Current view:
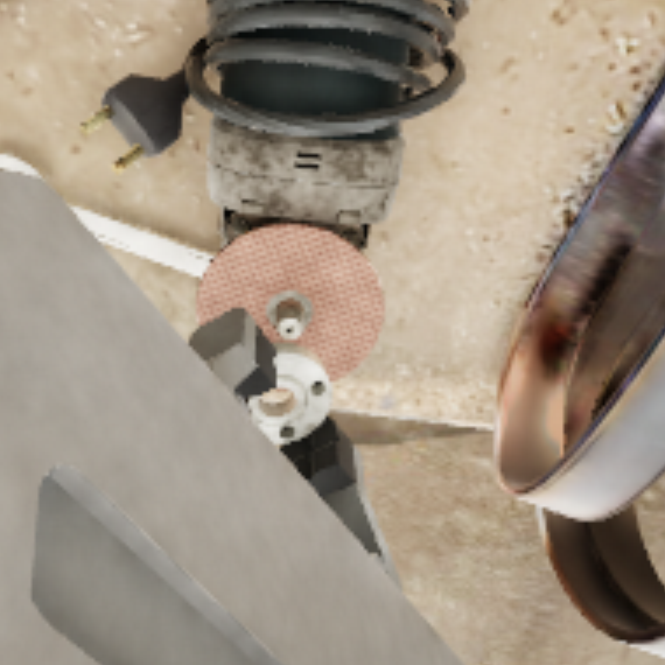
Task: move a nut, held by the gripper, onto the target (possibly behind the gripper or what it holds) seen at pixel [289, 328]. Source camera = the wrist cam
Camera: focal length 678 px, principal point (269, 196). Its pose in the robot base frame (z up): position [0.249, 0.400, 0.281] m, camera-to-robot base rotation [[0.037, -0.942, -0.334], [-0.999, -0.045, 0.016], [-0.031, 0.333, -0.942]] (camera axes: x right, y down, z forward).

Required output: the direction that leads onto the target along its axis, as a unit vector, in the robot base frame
[0.00, 0.00, -1.00]

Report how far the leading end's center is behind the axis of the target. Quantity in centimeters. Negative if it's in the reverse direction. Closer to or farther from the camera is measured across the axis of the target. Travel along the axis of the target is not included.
-0.23

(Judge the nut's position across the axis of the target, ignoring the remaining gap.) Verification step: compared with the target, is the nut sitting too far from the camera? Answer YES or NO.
NO

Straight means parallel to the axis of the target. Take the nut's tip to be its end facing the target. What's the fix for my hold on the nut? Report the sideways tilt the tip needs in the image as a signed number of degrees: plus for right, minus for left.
8°

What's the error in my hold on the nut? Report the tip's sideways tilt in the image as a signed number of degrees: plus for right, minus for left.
-8°

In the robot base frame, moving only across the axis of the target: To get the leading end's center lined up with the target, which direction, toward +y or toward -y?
-y

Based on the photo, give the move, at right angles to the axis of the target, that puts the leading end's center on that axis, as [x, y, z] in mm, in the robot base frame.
[-2.2, -4.2, 0.0]

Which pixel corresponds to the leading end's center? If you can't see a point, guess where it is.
(274, 388)

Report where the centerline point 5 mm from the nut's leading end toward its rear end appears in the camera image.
(277, 400)

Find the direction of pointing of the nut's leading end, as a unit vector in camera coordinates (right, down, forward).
[-0.12, -0.36, 0.92]

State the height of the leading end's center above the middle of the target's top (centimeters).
3.55 cm

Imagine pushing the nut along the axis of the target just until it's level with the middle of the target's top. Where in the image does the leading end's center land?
(277, 322)
